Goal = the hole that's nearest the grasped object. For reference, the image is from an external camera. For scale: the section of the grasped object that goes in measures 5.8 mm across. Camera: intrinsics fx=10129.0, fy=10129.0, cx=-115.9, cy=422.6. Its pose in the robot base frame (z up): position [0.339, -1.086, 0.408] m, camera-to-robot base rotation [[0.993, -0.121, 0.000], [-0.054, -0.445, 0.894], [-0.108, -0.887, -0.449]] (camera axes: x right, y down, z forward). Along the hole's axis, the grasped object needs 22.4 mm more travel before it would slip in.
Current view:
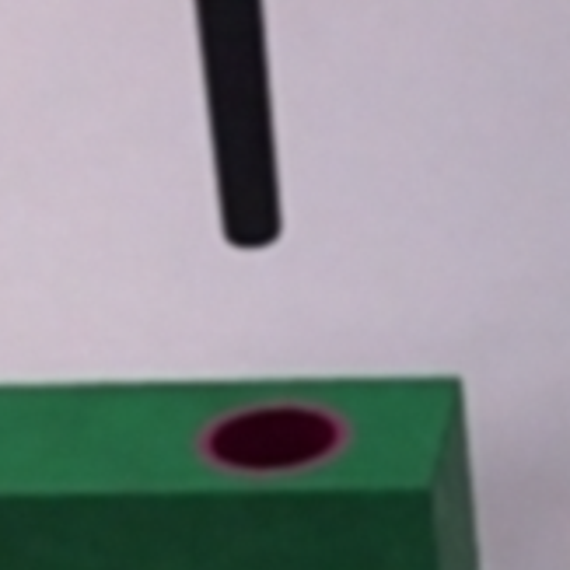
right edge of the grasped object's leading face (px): [283, 237]
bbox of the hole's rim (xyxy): [209, 409, 337, 468]
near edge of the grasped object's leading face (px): [255, 254]
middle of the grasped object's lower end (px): [253, 240]
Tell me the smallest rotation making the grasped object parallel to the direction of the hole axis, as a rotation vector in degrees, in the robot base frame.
[-1, 0, 0]
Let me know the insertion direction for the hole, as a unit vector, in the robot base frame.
[0.00, 0.00, -1.00]
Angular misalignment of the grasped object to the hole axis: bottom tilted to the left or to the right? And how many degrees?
0 degrees
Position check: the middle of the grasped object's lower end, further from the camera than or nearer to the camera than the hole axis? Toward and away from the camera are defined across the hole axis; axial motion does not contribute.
nearer
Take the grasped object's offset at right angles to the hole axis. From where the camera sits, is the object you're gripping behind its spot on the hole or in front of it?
In front
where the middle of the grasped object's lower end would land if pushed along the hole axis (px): [276, 465]
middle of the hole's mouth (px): [273, 438]
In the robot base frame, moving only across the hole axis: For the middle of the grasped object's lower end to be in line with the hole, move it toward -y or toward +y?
+y
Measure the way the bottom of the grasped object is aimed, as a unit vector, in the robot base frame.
[0.00, 0.01, -1.00]
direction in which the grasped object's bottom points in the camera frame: [0.11, 0.88, 0.46]
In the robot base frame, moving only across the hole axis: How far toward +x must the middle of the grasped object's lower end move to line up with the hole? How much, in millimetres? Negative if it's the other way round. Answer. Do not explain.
0.2
